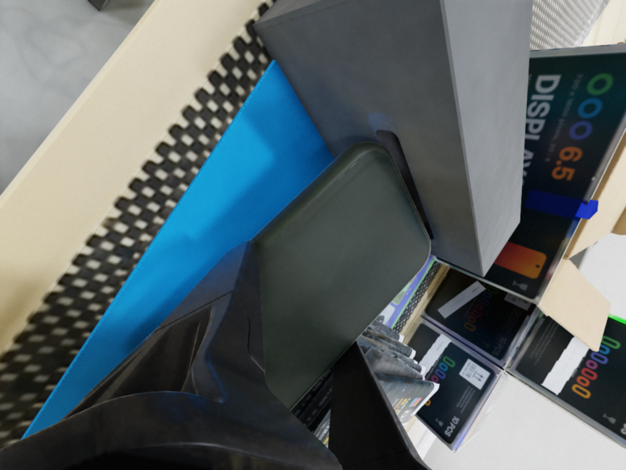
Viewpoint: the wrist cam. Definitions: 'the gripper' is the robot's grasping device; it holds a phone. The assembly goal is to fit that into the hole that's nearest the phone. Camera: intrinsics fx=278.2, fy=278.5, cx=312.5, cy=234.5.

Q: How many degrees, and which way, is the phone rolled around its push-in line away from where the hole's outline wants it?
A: 10° counterclockwise.
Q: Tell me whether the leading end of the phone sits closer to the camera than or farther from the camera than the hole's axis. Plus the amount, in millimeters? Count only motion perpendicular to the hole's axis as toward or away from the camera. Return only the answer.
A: closer, 3.0 mm
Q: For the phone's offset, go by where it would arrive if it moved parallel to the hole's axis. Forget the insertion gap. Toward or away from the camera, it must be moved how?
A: Away from the camera
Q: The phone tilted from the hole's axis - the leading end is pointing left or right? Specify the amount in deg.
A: right, 7 deg
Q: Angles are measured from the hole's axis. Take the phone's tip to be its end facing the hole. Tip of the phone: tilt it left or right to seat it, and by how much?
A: Left by 7°
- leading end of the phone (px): (408, 198)
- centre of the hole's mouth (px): (410, 195)
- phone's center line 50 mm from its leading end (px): (335, 272)
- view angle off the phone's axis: 64 deg
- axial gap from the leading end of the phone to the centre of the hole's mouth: 3.6 mm
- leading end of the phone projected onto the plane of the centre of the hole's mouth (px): (412, 193)
